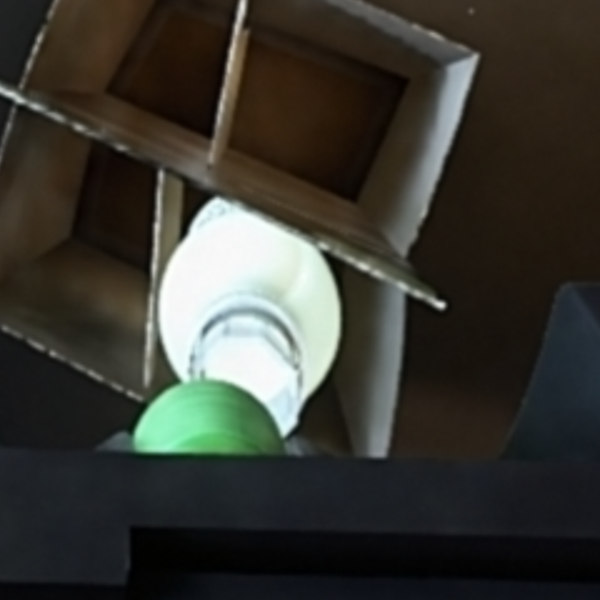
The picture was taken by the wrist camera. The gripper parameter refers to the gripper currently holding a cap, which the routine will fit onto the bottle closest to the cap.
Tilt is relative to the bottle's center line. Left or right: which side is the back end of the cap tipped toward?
Right
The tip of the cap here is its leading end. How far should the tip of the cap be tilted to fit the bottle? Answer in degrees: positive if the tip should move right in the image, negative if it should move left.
+7°
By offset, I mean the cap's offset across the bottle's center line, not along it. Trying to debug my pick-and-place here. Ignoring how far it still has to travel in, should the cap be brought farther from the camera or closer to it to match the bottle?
Closer
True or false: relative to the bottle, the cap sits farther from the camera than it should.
True
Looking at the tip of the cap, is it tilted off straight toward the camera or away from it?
Toward
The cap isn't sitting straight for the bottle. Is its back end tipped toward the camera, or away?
Away
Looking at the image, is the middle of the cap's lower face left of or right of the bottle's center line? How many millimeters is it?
4.8 mm left
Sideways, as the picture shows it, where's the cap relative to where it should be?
Too far left
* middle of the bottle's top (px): (243, 395)
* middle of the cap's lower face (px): (208, 463)
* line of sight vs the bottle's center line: 16 deg
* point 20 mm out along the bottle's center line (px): (241, 436)
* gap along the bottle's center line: 17.4 mm
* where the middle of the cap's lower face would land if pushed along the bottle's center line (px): (214, 424)
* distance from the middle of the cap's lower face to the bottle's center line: 7.3 mm
